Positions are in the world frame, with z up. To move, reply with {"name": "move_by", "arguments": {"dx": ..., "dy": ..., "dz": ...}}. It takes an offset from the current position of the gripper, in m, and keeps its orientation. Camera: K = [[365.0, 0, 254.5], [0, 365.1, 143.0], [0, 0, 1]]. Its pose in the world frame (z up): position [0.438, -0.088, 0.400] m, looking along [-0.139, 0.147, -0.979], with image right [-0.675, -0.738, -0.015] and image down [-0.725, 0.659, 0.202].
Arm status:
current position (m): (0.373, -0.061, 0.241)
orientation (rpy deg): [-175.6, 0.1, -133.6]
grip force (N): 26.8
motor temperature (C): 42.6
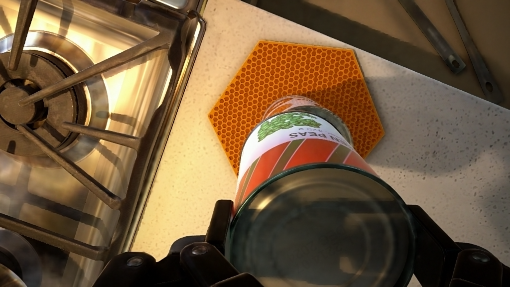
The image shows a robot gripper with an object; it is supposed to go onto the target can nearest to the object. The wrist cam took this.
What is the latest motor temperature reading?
42.6 C
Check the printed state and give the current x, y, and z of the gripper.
(0.373, -0.061, 0.241)
